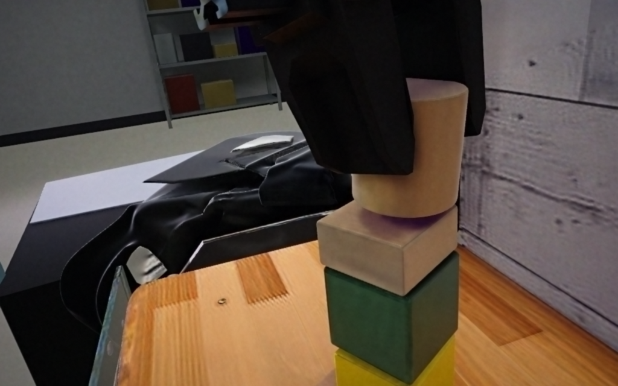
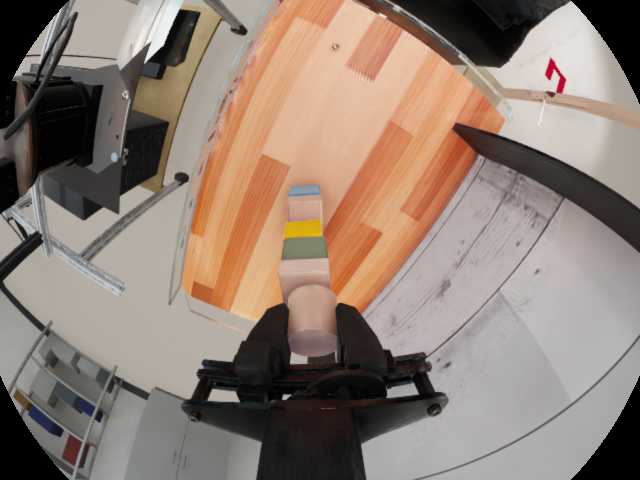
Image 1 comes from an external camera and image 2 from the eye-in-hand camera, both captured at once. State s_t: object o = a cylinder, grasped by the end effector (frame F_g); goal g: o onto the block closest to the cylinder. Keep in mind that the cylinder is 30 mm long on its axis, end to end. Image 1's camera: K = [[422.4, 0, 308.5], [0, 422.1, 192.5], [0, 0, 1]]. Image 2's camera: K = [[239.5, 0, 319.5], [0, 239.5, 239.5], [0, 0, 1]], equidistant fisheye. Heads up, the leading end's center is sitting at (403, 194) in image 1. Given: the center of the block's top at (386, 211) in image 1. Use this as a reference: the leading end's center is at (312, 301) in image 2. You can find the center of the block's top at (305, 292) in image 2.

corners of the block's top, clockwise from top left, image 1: (313, 220), (374, 186), (459, 203), (403, 247)
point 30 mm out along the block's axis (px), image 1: (382, 107)
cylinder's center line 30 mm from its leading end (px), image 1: (408, 87)
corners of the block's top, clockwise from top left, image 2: (277, 274), (330, 272), (330, 307), (284, 309)
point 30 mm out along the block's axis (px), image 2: (304, 331)
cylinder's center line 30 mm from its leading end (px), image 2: (313, 344)
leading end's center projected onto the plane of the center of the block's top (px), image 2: (312, 295)
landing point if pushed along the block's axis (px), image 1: (403, 209)
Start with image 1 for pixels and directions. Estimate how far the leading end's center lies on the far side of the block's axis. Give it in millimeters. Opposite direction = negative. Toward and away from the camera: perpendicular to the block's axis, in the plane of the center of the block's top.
+2
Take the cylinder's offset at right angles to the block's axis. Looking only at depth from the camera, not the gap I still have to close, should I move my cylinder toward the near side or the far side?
Toward the near side.
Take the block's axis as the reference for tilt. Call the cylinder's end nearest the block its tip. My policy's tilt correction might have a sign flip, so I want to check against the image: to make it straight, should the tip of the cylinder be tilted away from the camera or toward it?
The tip should be tilted toward the camera.
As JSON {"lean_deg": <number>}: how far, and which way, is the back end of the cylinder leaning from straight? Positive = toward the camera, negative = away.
{"lean_deg": 2.4}
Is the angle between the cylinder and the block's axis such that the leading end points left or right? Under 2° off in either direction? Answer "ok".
left
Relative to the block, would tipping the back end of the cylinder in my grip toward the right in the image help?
No
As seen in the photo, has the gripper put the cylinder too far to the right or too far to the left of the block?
It has put it too far to the right.
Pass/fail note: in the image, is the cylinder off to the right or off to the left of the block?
Off to the right
